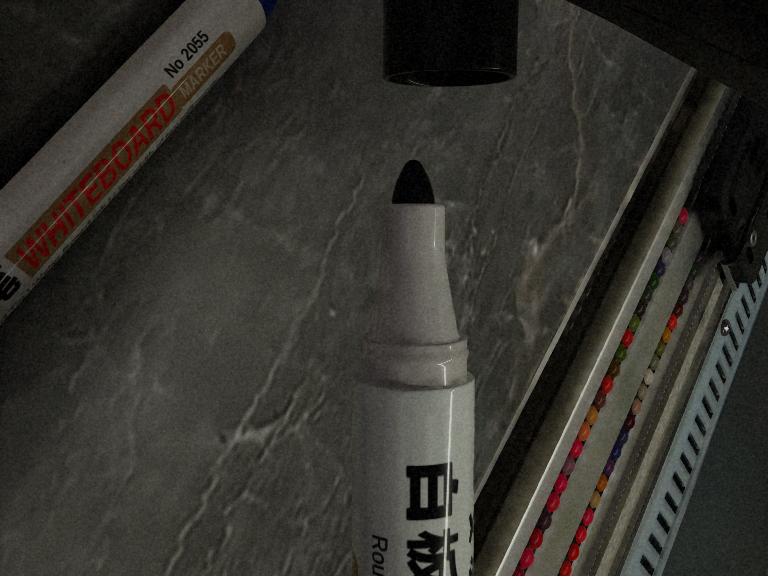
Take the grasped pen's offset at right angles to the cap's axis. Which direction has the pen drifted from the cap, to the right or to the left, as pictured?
It has drifted to the left.

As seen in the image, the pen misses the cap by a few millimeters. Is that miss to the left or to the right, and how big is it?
To the left, 3.7 mm

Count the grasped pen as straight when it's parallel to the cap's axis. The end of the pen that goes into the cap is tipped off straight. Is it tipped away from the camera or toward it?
away
